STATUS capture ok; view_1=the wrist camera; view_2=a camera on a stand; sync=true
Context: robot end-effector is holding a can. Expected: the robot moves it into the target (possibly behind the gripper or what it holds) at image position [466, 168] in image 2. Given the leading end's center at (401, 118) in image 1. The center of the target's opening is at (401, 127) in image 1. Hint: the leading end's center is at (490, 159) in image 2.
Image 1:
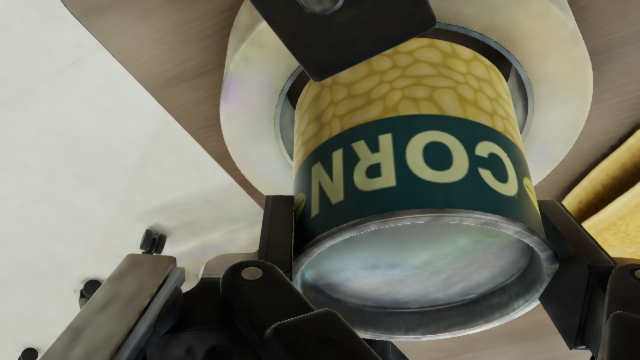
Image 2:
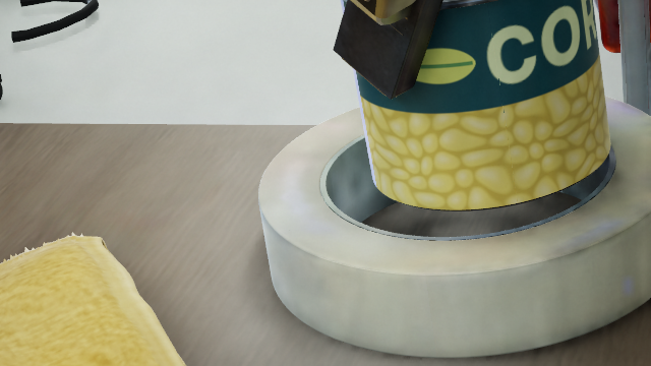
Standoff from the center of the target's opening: 4.1 mm
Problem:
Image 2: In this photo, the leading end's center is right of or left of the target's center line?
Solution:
Right
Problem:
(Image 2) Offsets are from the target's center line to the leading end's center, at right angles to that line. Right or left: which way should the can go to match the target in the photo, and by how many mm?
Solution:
Left, 6.7 mm
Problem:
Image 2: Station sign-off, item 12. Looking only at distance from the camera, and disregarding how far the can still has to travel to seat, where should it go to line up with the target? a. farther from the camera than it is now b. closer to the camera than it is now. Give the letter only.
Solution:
a
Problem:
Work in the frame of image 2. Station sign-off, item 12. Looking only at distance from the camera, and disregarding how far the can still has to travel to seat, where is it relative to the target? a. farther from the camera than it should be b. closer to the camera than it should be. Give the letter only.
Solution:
b
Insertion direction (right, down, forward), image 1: [0.00, -0.76, 0.65]
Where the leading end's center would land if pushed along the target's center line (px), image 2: (492, 173)
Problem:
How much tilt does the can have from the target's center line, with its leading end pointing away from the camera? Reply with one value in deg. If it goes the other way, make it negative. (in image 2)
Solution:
-2.5
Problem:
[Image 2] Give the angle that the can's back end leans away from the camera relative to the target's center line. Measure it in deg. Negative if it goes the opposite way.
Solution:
2.5
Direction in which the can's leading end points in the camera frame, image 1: [0.00, -0.80, 0.59]
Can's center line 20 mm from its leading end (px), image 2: (480, 89)
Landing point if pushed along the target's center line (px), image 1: (400, 109)
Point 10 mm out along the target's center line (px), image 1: (404, 151)
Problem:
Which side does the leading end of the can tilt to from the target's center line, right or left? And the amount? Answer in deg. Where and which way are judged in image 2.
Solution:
3.1 degrees right
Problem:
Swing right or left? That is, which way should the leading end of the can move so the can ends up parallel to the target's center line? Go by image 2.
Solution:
Left
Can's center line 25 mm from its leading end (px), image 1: (408, 186)
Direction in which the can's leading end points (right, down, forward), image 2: [0.17, 0.90, 0.39]
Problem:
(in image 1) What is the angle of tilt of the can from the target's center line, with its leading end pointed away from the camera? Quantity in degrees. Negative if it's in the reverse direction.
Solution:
-4.0
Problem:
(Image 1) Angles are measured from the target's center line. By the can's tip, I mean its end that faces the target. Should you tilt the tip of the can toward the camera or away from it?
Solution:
away
